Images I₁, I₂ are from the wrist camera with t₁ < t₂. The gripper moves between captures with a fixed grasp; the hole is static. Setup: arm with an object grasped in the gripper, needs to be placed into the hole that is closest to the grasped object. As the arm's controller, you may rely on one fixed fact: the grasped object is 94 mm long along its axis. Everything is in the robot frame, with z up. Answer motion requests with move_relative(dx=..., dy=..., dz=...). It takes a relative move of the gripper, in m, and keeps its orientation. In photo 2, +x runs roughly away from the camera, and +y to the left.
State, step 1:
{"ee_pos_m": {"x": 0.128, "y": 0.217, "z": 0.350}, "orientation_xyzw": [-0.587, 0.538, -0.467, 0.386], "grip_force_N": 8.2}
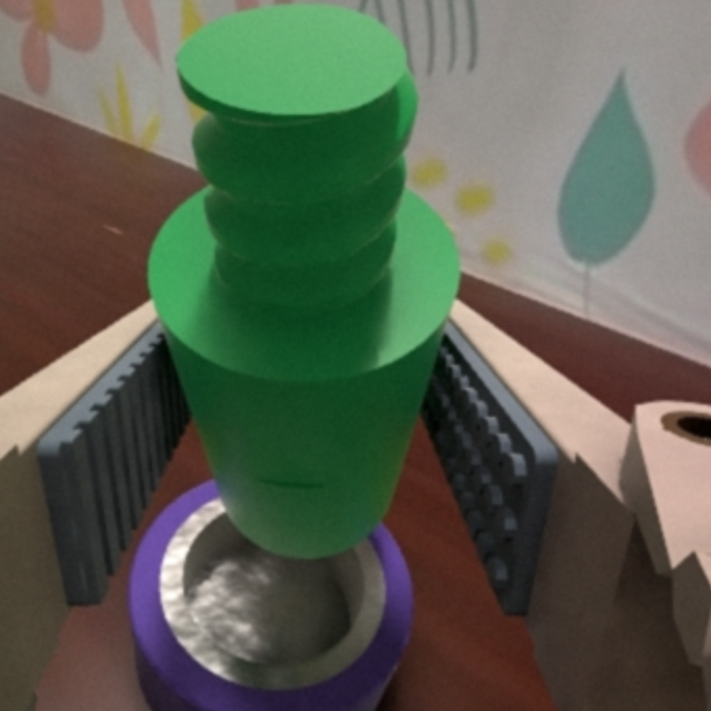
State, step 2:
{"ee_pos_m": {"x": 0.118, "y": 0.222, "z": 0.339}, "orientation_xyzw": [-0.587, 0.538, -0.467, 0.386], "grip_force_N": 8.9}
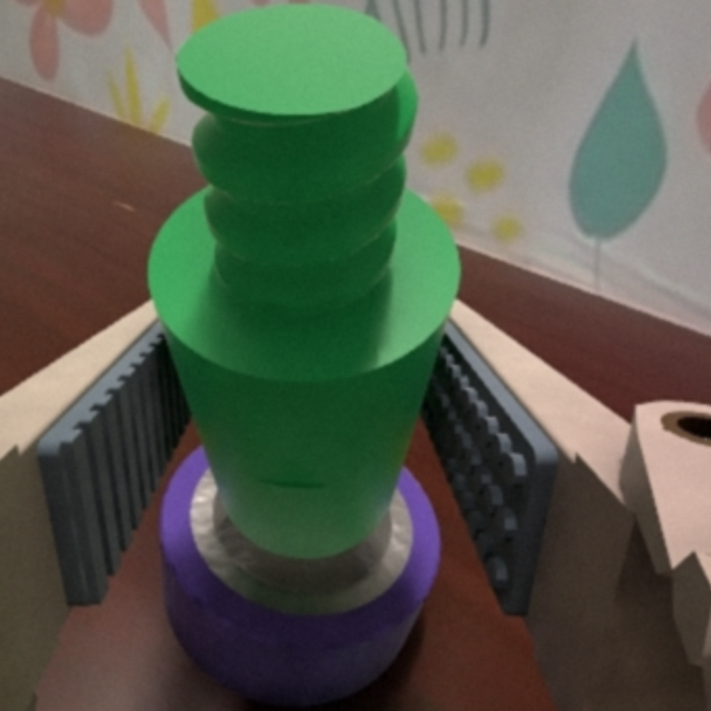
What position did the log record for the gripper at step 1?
{"x": 0.128, "y": 0.217, "z": 0.350}
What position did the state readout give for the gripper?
{"x": 0.118, "y": 0.222, "z": 0.339}
